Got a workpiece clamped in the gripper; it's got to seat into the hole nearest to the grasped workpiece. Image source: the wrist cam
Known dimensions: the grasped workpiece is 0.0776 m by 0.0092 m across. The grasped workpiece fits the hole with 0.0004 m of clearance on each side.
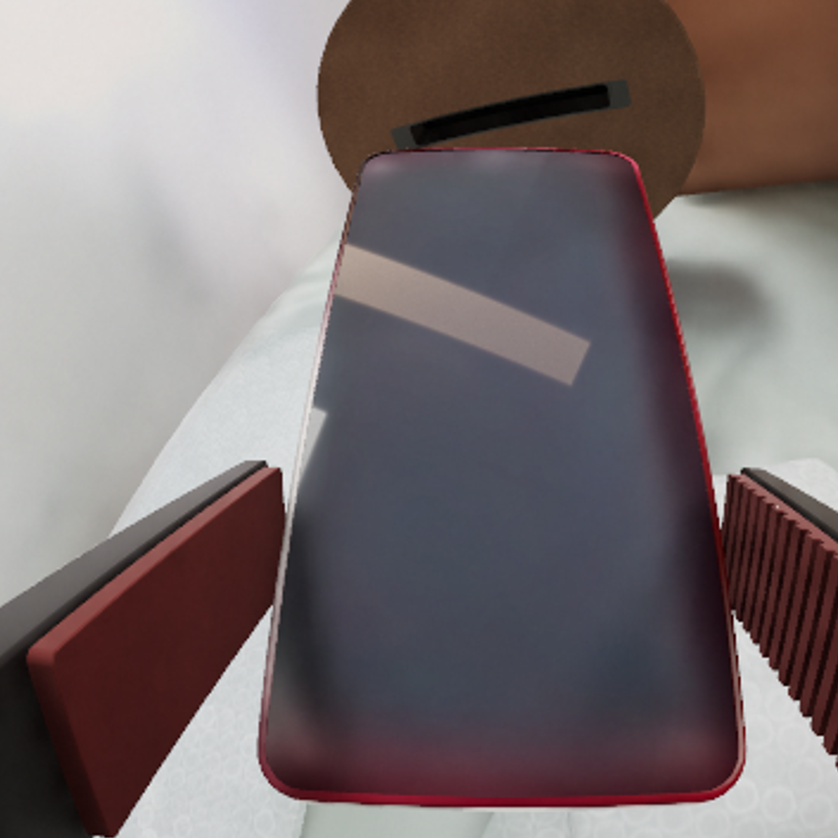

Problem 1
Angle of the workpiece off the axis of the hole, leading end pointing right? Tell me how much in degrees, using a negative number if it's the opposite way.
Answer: -6.3

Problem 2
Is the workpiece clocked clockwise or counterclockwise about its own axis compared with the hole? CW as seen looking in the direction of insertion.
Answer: clockwise

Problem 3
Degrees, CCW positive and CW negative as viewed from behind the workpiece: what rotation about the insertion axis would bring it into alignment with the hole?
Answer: 16.2°

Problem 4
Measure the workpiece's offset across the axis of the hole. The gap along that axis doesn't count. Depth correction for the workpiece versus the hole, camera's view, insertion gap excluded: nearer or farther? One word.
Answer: farther

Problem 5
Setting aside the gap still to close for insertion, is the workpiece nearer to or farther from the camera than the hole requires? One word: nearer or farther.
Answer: nearer

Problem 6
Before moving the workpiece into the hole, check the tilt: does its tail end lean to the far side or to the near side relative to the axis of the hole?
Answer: far side

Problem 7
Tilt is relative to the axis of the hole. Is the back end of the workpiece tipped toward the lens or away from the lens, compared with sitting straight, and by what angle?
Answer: Away from the lens, 7.1°
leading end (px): (498, 158)
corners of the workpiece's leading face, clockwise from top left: (375, 149), (622, 151), (618, 176), (378, 174)
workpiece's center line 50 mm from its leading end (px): (500, 263)
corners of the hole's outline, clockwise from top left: (408, 126), (606, 84), (611, 107), (416, 147)
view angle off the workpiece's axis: 30.9°
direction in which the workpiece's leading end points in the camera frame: [0.02, -0.92, 0.39]
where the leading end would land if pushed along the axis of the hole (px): (514, 88)
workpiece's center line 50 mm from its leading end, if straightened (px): (481, 239)
